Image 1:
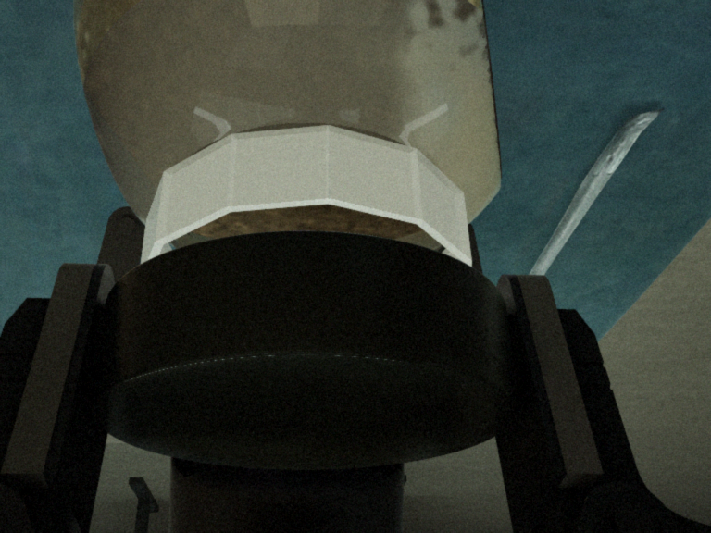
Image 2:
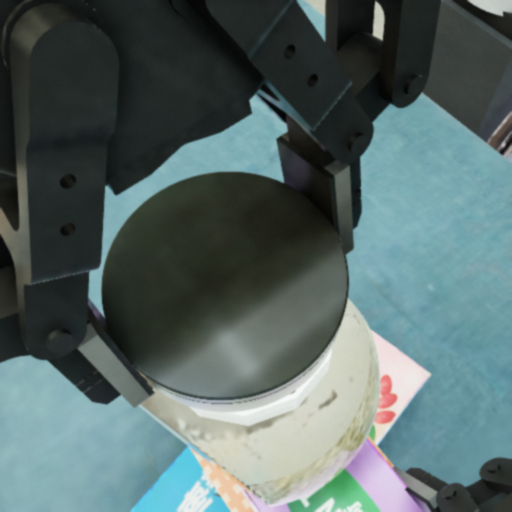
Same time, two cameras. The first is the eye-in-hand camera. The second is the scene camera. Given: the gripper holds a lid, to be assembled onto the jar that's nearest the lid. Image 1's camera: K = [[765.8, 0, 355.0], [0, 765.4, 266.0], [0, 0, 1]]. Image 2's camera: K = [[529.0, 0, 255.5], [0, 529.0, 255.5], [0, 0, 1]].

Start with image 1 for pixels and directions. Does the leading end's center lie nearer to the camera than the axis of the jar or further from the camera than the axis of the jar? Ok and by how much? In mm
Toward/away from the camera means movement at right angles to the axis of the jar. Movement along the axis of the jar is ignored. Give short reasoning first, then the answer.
Image 1: leading end at (308, 325), jar at (308, 295)
Image 2: leading end at (229, 297), jar at (239, 316)
Let g be the gap along the axis, d the offset away from image 1's camera, and s the offset to the right in image 1
s ≈ 0.0 mm
In image 1 it looks 5.0 mm out along the axis: 0.88 g + 0.47 d = 5.0
In image 2 it looks 6.0 mm out along the axis: 0.39 g - 0.82 d + 0.41 s = 6.0
Solving: g = 7.6 mm, d = -3.7 mm
=> 3.7 mm nearer
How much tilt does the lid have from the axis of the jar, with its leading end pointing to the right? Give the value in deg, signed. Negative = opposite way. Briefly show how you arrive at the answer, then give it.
Leading end at (308, 325)
10 mm back along its center line: (307, 383)
If it were straight, that would be at (308, 381)
The difference has a component of 0.9 px to the left
At about 6.25 px/mm, that's 0.9 / 6.25 = 0.1 mm
Its back end leans asin(0.1 / 10) = 1° that way, so its leading end points to the right
=> +1
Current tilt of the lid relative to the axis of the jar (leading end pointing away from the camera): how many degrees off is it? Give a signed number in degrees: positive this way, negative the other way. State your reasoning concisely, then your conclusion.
Leading end at (308, 325)
10 mm back along its center line: (307, 383)
If it were straight, that would be at (308, 381)
The difference has a component of 1.5 px further from the camera
At about 2.35 px/mm, that's 1.5 / 2.35 = 0.6 mm
Its back end leans asin(0.6 / 10) = 3° that way, so its leading end points nearer to the camera
=> -3
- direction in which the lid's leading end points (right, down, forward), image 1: [-0.02, -0.89, 0.45]
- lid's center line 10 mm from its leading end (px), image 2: (226, 283)
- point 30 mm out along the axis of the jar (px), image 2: (229, 269)
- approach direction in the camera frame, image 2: [0.06, 0.48, 0.87]
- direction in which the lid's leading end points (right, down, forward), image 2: [0.03, 0.43, 0.90]
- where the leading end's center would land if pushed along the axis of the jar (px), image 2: (231, 307)
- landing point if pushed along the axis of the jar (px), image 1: (308, 285)
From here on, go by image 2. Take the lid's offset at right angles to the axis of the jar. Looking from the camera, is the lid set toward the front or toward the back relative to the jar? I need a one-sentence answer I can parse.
It is set toward the back.
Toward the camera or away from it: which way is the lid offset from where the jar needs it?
Away
